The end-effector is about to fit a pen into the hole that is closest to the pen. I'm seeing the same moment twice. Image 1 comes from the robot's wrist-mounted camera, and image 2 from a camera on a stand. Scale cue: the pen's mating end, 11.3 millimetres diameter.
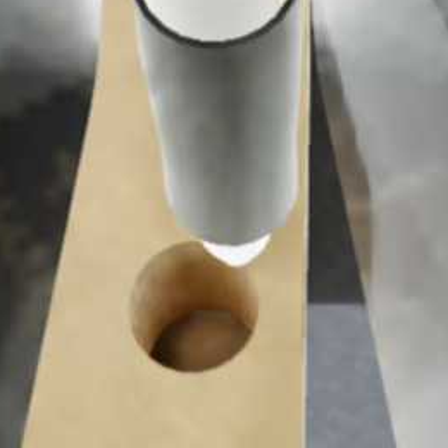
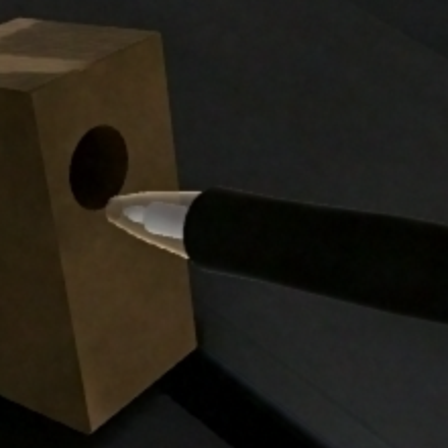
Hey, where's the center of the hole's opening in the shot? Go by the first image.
[193, 304]
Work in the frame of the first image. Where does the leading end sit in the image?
[236, 247]
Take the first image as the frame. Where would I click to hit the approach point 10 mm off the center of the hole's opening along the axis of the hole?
[186, 267]
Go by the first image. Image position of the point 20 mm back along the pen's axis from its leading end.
[230, 171]
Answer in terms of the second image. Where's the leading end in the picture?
[114, 209]
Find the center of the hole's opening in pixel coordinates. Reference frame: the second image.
[99, 168]
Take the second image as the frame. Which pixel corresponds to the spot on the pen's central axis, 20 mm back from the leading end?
[225, 231]
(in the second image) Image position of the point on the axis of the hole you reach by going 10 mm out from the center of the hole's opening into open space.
[151, 179]
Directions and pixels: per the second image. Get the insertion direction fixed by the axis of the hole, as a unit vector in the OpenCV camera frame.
[-0.76, -0.20, 0.62]
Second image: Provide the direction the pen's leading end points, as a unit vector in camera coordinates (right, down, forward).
[-0.74, -0.15, 0.66]
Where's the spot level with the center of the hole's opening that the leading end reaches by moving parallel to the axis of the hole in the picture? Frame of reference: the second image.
[83, 201]
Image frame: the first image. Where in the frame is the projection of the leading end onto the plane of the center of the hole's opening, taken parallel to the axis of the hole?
[239, 269]
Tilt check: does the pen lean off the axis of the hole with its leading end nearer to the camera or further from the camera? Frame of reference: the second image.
Further
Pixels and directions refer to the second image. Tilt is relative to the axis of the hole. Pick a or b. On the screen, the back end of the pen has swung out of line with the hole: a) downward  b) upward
b
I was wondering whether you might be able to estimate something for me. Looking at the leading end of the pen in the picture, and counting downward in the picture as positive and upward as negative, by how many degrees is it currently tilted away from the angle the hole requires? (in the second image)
+2°
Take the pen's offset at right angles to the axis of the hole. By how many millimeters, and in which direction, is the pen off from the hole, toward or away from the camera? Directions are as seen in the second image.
1.8 mm toward the camera
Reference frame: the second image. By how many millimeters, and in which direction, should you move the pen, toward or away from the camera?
1.8 mm away from the camera
